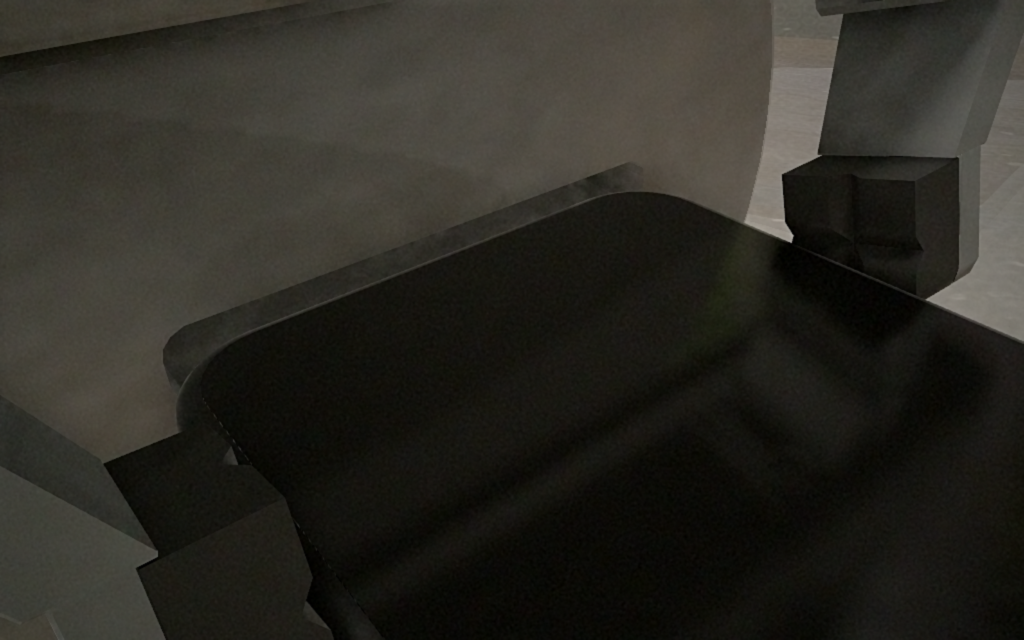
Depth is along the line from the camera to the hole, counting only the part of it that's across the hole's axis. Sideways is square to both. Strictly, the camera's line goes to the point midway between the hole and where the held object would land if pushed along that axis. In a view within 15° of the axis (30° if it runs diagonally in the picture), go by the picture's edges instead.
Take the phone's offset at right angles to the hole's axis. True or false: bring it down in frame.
False
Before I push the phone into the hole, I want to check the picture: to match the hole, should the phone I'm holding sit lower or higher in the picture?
higher
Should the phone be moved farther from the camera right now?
Yes
